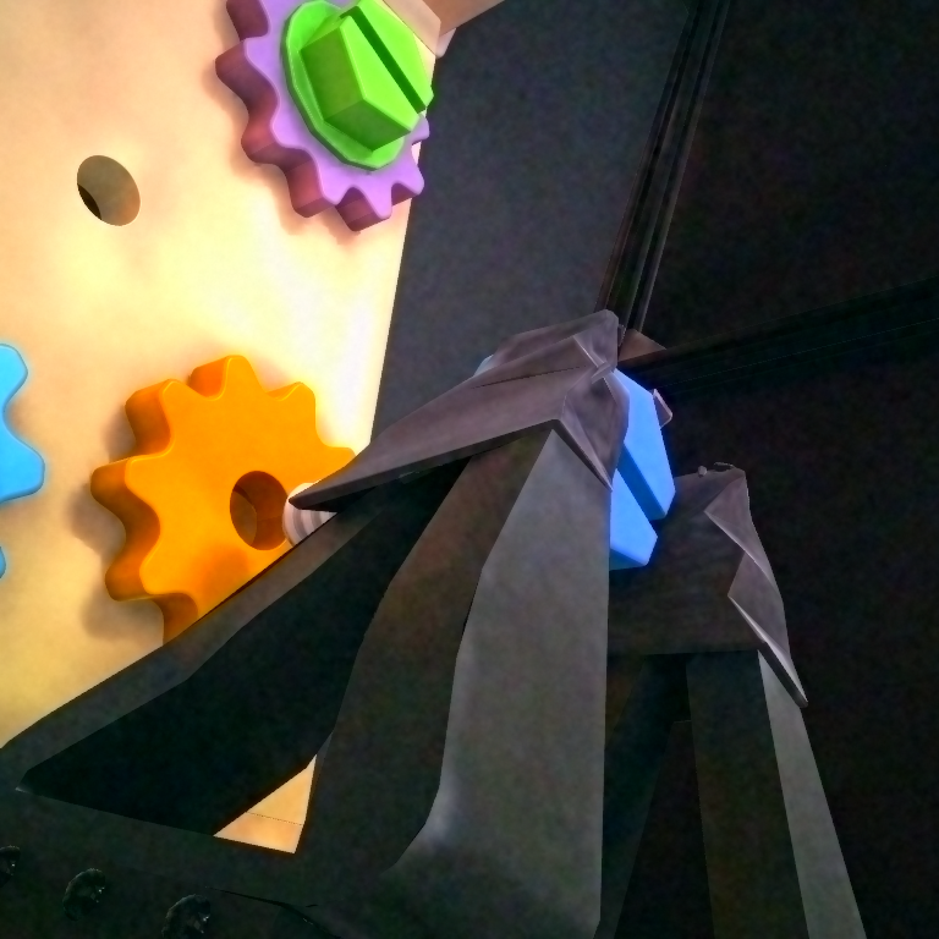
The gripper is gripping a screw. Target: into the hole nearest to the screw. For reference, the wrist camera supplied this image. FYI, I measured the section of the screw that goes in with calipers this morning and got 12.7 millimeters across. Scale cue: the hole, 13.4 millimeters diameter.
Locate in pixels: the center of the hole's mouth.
(261, 510)
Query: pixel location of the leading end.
(304, 517)
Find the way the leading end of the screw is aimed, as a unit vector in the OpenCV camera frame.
[-0.77, 0.16, 0.62]
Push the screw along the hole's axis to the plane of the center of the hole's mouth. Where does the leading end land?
(253, 528)
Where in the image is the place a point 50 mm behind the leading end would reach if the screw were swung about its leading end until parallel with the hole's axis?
(566, 460)
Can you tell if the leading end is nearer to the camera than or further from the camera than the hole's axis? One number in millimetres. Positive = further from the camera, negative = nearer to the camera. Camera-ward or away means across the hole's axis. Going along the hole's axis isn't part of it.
-2.7
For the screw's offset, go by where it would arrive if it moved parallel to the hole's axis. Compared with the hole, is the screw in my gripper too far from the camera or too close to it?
It's too close to the camera.
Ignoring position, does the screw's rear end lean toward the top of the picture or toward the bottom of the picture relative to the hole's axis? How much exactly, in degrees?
down, 1°
